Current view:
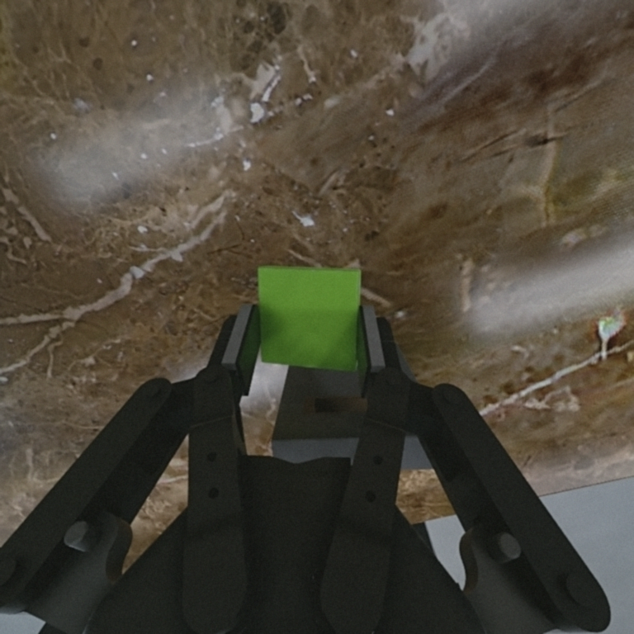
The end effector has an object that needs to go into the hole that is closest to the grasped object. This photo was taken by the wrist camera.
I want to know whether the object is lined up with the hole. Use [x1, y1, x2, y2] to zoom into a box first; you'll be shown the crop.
[120, 130, 500, 510]
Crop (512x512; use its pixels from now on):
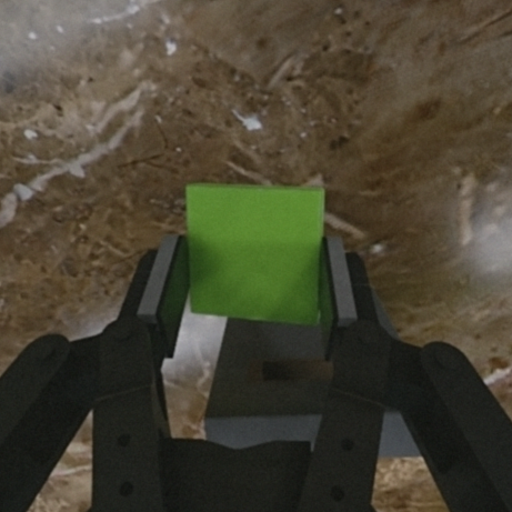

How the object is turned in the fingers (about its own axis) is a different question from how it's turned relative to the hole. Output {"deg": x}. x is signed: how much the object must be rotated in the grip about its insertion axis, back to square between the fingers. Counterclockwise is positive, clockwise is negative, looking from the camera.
{"deg": 11}

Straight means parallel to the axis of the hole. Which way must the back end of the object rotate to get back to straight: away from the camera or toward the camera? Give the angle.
Toward the camera, 6°

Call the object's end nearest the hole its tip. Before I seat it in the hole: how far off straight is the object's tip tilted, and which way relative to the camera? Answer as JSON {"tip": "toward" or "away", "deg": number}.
{"tip": "toward", "deg": 6}

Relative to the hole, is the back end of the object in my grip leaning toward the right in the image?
Yes

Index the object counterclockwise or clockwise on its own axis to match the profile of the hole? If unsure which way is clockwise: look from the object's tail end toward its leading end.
counterclockwise

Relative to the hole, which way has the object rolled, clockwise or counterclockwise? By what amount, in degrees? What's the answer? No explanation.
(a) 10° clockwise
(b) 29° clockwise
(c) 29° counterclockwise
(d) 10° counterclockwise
a

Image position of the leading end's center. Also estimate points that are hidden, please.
(254, 315)

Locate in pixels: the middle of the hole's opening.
(325, 368)

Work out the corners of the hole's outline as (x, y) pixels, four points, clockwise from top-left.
(261, 361), (385, 357), (394, 375), (260, 380)

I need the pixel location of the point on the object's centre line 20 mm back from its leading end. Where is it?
(255, 264)

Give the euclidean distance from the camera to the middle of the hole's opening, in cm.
16.3 cm

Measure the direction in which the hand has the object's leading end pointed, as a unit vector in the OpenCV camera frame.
[-0.01, 0.97, 0.24]

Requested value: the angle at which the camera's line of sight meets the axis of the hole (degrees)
53

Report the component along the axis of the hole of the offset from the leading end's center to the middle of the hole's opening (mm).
24.9

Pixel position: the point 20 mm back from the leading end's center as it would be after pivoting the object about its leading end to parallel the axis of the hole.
(250, 266)

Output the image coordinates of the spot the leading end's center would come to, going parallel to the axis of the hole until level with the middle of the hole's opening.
(259, 370)

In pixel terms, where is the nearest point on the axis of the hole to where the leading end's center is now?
(324, 312)

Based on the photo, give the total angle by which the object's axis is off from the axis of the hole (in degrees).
7
